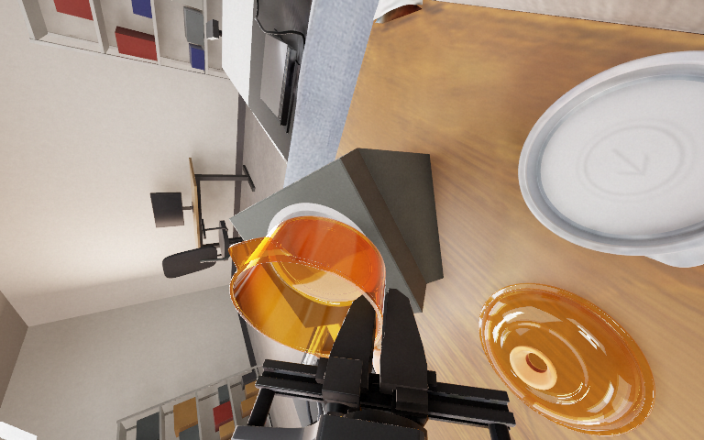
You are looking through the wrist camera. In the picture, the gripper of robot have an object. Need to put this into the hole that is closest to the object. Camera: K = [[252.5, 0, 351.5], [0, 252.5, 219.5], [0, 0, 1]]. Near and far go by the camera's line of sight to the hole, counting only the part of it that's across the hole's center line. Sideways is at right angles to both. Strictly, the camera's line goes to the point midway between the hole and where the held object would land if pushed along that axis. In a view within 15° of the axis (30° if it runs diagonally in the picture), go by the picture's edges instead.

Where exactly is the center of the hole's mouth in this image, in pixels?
(318, 259)
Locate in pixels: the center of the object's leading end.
(324, 263)
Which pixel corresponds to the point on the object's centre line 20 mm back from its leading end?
(315, 288)
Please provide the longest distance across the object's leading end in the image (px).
122 px
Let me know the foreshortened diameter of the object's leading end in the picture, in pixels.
81 px
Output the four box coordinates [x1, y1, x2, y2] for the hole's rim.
[273, 210, 370, 301]
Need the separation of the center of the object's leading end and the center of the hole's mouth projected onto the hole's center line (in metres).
0.0217 m
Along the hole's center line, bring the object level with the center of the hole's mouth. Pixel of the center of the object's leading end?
(337, 246)
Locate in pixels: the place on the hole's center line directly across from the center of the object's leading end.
(304, 276)
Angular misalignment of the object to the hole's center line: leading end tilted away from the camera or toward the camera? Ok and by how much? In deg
toward, 3°
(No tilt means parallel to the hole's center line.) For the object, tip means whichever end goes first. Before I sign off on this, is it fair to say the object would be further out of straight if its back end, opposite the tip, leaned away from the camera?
Yes
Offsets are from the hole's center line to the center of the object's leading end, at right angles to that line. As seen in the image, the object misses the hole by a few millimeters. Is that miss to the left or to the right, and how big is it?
To the right, 5.0 mm
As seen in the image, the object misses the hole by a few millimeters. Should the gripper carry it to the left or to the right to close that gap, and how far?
To the left, 5.0 mm
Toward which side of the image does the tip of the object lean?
Left
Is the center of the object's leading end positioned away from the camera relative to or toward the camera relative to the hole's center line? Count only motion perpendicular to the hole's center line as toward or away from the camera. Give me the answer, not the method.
toward
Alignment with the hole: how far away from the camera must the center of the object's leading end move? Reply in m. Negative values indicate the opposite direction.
0.0218
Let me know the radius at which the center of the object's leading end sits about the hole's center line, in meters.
0.0223 m
